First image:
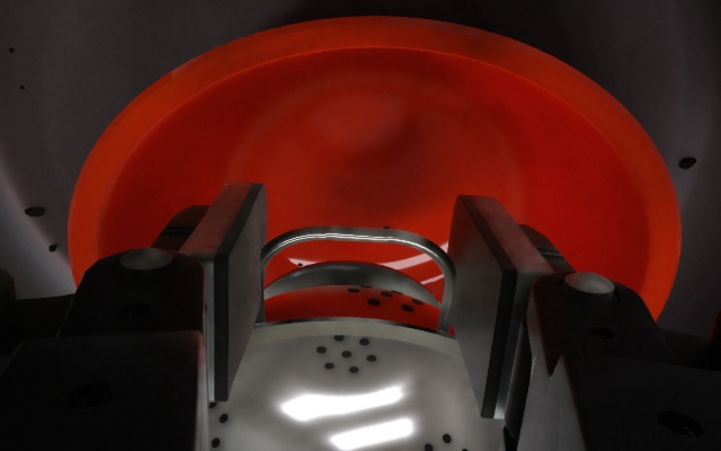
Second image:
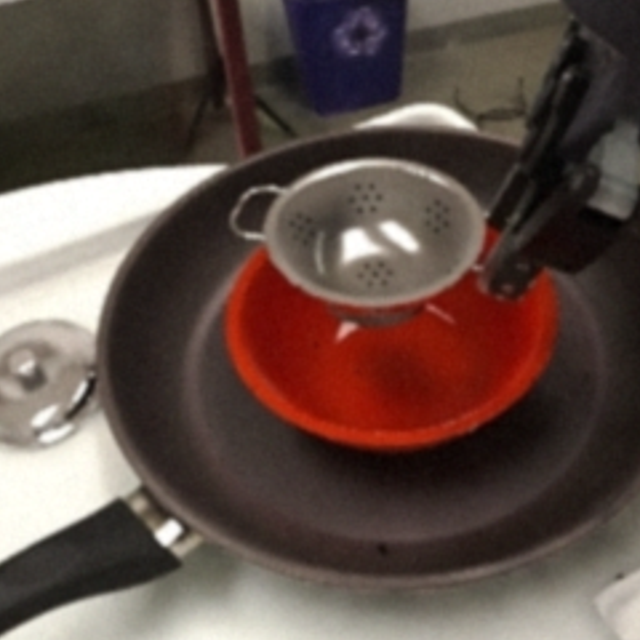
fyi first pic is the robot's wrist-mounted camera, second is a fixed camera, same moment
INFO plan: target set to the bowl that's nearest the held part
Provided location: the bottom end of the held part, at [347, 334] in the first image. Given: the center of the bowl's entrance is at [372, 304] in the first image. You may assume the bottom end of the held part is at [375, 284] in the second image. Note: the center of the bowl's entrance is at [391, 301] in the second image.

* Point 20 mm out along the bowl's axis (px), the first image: [372, 363]
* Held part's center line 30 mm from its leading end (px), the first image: [344, 429]
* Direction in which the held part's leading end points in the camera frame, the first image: [0.01, -0.63, 0.78]
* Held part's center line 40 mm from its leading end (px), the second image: [373, 223]
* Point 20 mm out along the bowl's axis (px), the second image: [389, 272]
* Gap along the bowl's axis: 3.9 mm
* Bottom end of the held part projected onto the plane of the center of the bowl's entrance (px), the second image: [376, 289]
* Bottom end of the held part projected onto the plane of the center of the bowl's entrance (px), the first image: [347, 324]

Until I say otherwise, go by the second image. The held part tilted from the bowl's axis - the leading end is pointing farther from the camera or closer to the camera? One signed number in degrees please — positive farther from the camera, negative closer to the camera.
1

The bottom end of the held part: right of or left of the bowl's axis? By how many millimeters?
Left, 7.0 mm

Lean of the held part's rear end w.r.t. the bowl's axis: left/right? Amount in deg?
Right, 2°

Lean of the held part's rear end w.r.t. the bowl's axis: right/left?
Right

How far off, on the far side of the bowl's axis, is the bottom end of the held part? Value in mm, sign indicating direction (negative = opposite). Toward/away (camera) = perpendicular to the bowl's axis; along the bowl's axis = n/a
8.5

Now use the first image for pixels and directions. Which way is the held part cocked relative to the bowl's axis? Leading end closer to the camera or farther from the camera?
Farther

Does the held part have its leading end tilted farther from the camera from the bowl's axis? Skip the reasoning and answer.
Yes
